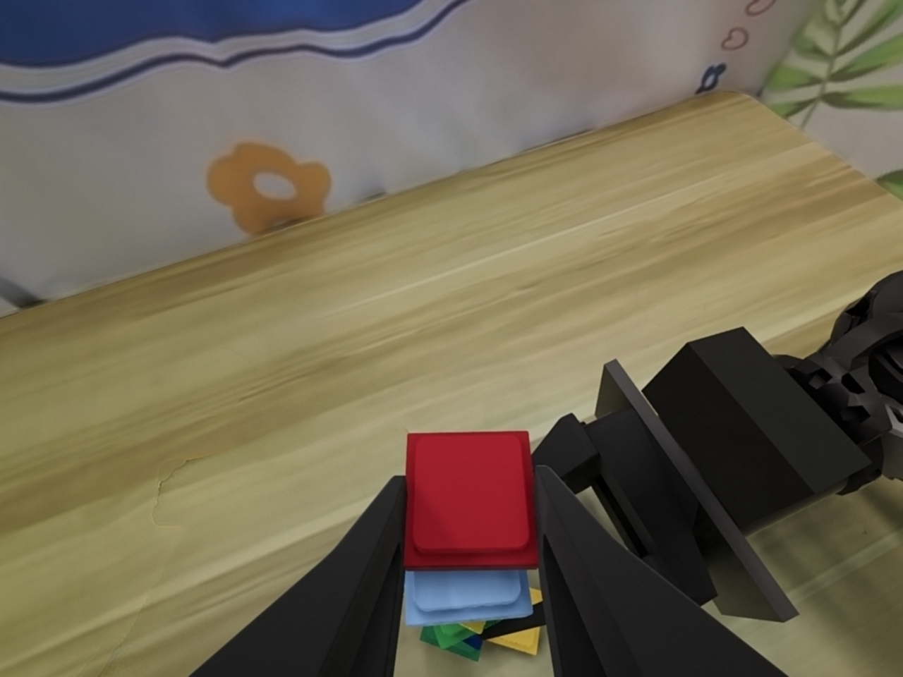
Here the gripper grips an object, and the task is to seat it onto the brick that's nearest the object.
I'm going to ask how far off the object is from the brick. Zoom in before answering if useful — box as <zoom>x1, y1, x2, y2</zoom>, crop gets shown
<zoom>300, 347, 630, 677</zoom>
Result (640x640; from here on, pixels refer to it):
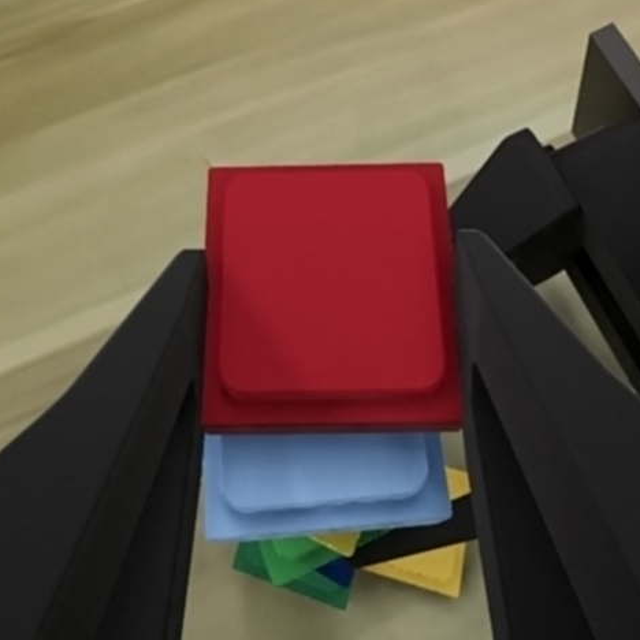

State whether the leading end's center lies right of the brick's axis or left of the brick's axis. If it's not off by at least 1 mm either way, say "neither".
right

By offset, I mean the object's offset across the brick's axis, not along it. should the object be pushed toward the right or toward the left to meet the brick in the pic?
toward the left

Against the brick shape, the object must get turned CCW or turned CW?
CCW

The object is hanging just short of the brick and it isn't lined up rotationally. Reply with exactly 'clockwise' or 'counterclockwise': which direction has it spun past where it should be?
clockwise

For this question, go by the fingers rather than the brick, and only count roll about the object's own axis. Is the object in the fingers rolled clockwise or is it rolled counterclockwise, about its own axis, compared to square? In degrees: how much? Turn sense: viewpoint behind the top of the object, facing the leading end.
1° counterclockwise

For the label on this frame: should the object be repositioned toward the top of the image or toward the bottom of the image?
Bottom

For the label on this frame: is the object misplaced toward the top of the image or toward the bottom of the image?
Top
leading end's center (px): [329, 302]
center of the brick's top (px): [316, 388]
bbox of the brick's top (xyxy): [212, 276, 433, 515]
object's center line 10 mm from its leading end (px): [328, 283]
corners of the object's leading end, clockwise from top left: [215, 190], [436, 186], [460, 432], [205, 436]
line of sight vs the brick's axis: 9°
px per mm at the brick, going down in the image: 8.2
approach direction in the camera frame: [0.05, 0.55, 0.83]
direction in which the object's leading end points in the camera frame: [0.03, 0.54, 0.84]

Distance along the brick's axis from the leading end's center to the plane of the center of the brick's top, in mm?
Unclear from nearly end-on: probably 1 to 15 mm. A look from the side would help.
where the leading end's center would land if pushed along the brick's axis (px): [329, 310]
